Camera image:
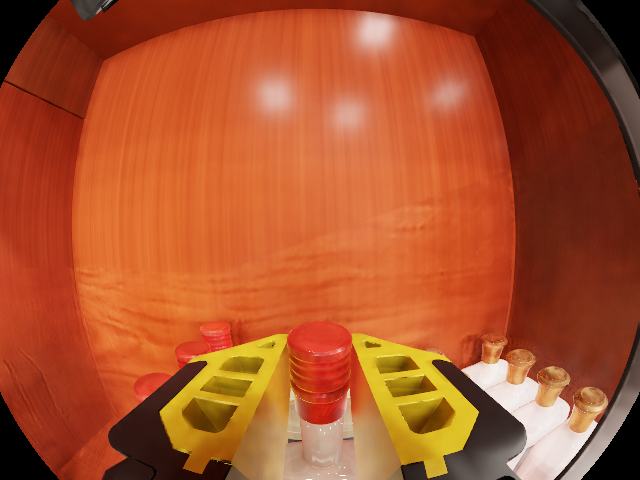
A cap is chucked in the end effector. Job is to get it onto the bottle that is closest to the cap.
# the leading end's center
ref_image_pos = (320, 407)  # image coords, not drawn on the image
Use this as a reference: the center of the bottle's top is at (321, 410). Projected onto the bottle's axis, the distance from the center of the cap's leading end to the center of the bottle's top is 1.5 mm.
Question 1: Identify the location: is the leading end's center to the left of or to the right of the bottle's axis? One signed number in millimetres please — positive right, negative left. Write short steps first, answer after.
Leading end at (320, 407), bottle at (321, 410)
Gap along the axis ≈ 1.5 mm
Pushed straight on, it lands at (320, 409)
Its miss has a component of 0.4 px left
Scale that way ≈ 2.44 px/mm
Offset = 0.4 / 2.44 = 0.2 mm
=> -0.2
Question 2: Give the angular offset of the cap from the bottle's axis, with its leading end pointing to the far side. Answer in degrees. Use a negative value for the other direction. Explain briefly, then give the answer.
If it were straight, the cap would be seen about 49° from end-on
It's seen about 42° from end-on
Its top leans 49 - 42 = 7° to the near side, so its leading end points to the far side
=> 7
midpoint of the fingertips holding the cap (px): (319, 344)
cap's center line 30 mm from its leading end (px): (319, 350)
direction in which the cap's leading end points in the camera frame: [0.02, 0.99, 0.15]
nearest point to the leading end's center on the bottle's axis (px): (321, 407)
